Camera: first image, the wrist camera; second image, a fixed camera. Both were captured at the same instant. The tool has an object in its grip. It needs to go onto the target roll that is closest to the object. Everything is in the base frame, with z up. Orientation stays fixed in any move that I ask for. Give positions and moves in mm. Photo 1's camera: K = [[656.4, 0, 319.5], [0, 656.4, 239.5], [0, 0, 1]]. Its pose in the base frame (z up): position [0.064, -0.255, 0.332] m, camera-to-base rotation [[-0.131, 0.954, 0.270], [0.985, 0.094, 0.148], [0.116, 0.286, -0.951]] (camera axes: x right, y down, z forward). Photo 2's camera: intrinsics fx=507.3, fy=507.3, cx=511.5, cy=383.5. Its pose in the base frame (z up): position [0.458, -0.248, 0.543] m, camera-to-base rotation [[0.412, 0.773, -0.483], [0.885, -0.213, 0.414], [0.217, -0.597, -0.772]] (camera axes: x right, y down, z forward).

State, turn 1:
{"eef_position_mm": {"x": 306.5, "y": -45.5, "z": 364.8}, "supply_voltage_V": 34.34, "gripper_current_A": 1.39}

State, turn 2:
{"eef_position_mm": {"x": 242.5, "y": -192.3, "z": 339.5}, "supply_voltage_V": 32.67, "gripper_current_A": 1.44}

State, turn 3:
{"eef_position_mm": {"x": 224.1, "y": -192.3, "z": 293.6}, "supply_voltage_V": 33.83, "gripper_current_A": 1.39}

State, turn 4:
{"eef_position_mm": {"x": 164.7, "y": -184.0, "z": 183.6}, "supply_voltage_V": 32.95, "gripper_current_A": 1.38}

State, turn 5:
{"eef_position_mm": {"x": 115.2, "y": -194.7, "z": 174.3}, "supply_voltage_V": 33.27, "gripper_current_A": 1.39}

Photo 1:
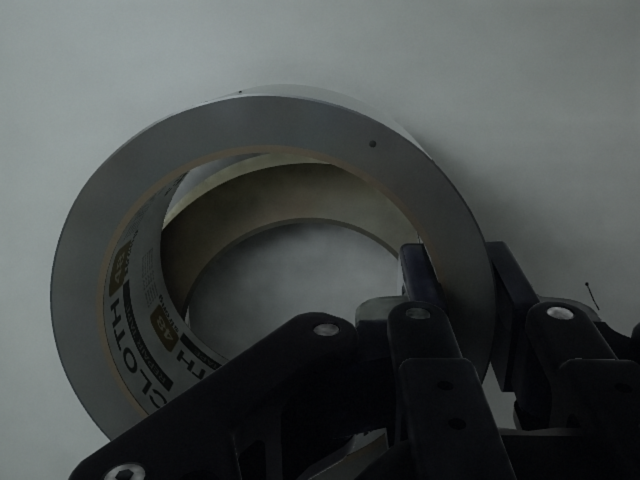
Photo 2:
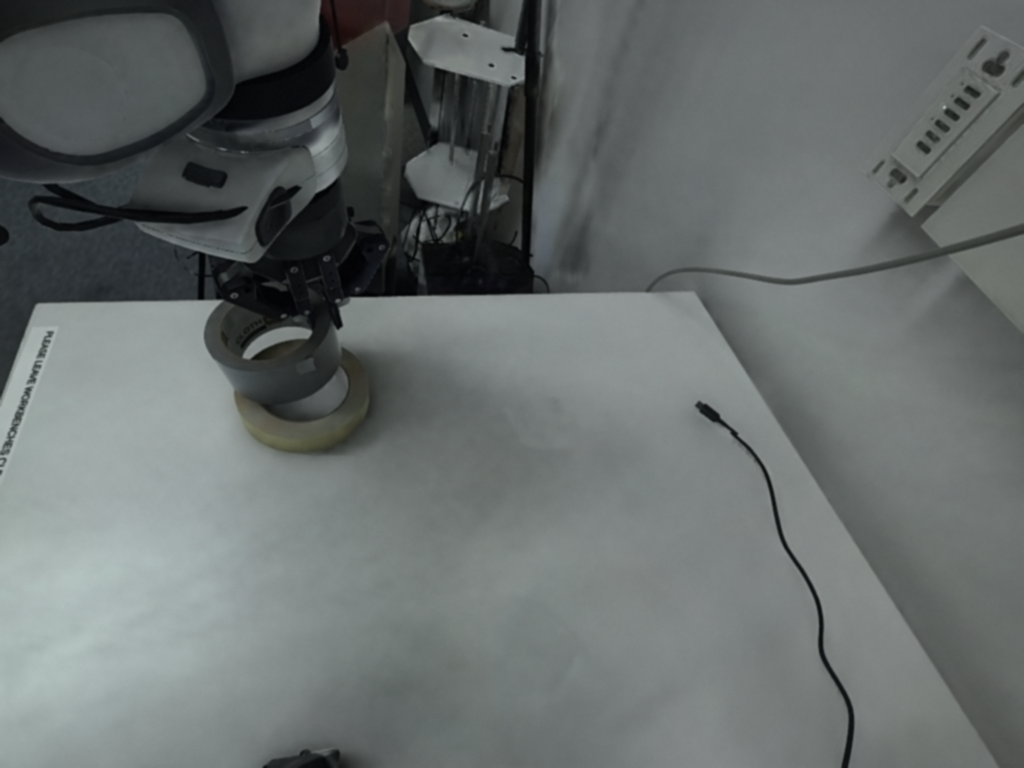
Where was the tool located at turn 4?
{"x": 164.7, "y": -184.0, "z": 183.6}
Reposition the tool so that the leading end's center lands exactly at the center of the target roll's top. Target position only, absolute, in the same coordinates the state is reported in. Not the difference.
{"x": 144.6, "y": -184.9, "z": 166.4}
